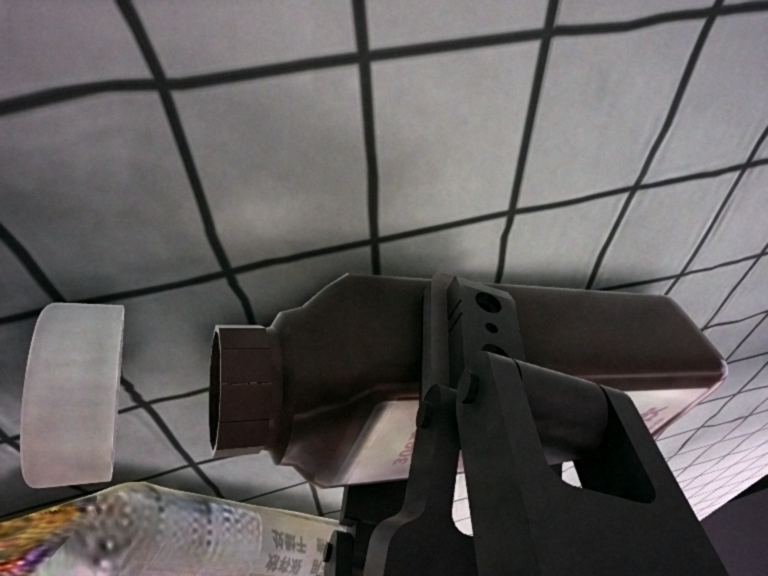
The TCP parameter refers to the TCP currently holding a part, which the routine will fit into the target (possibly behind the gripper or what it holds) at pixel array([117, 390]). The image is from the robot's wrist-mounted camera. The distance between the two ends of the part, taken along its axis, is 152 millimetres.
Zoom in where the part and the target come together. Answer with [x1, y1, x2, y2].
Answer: [0, 126, 450, 576]
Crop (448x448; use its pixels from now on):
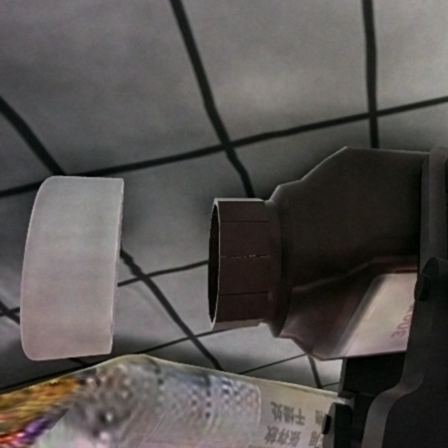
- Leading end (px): (212, 262)

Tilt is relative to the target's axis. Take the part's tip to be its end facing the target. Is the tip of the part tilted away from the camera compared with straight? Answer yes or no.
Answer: yes
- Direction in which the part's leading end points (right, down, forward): [-0.92, -0.05, -0.40]
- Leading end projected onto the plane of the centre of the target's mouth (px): (117, 264)
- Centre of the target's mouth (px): (117, 262)

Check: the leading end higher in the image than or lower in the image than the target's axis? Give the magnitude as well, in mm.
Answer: Lower, 0.4 mm
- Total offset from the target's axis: 3.7 mm
